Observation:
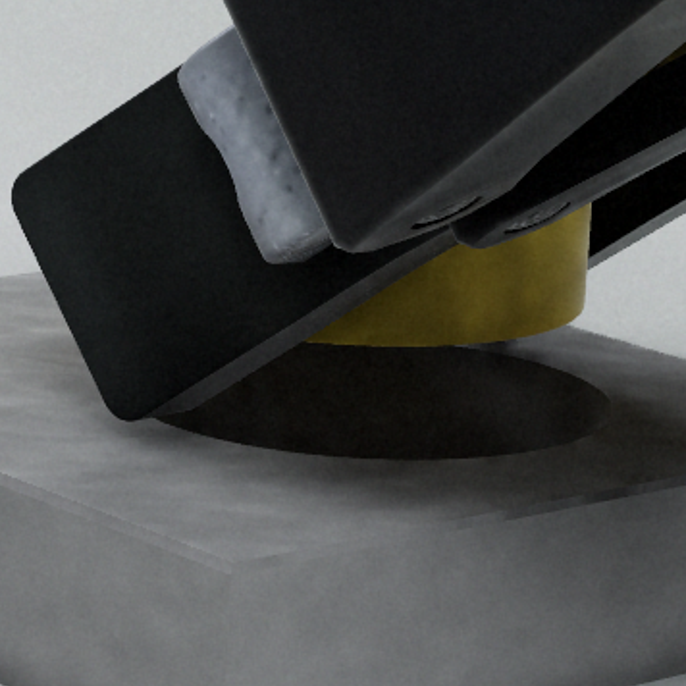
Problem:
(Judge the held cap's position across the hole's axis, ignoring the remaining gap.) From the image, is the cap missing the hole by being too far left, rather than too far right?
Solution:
Yes
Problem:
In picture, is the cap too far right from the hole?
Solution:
No
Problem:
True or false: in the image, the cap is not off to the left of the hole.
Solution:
False
